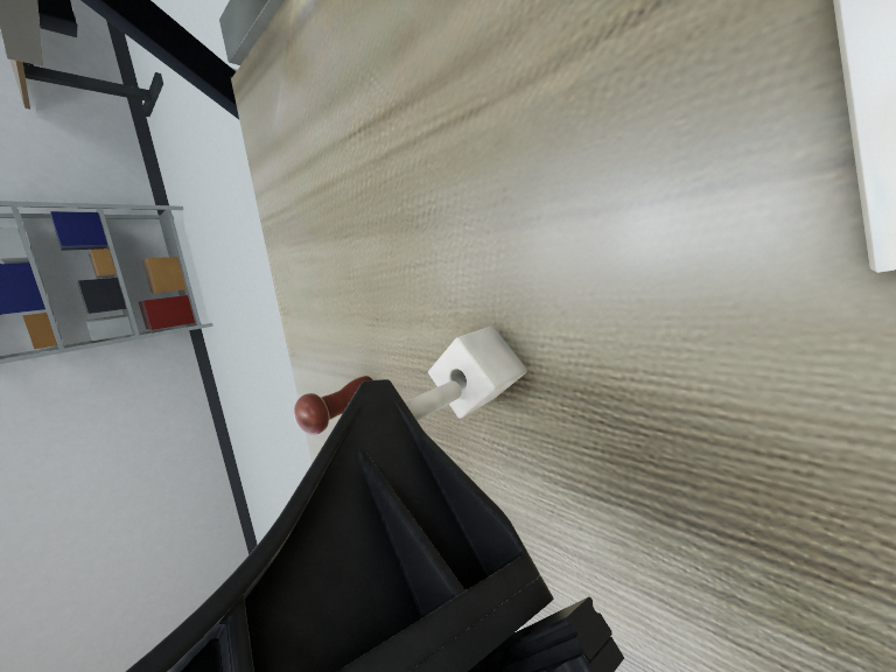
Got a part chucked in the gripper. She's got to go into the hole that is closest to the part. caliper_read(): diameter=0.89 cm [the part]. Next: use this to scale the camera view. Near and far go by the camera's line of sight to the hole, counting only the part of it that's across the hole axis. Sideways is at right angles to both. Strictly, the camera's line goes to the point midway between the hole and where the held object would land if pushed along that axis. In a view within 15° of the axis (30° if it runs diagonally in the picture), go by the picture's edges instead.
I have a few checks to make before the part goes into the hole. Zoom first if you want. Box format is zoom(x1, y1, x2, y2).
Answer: zoom(380, 310, 500, 430)
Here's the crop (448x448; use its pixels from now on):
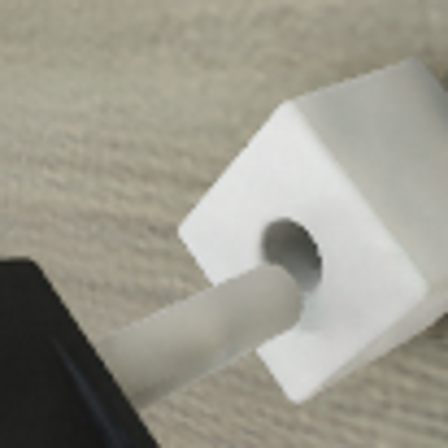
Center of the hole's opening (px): x=287, y=259
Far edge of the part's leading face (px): x=251, y=308
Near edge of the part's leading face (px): x=299, y=285
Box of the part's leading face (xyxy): [246, 262, 304, 331]
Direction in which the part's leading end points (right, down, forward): [0.61, -0.18, 0.77]
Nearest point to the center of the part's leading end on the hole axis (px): x=273, y=265
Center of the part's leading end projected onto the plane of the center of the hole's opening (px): x=289, y=290
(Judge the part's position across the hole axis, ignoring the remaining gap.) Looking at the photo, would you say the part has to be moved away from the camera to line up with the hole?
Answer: No
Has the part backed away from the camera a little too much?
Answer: Yes
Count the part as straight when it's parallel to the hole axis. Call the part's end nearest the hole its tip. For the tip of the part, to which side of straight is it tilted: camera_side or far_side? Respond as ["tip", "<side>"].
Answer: ["tip", "far_side"]
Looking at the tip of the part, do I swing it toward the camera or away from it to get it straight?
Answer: Toward
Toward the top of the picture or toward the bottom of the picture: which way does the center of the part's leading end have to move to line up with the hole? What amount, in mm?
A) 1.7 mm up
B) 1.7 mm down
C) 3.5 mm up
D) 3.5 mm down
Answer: C
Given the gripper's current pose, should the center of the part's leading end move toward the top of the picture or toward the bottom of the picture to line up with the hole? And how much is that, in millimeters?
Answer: Up, 3.5 mm
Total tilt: 6.0°
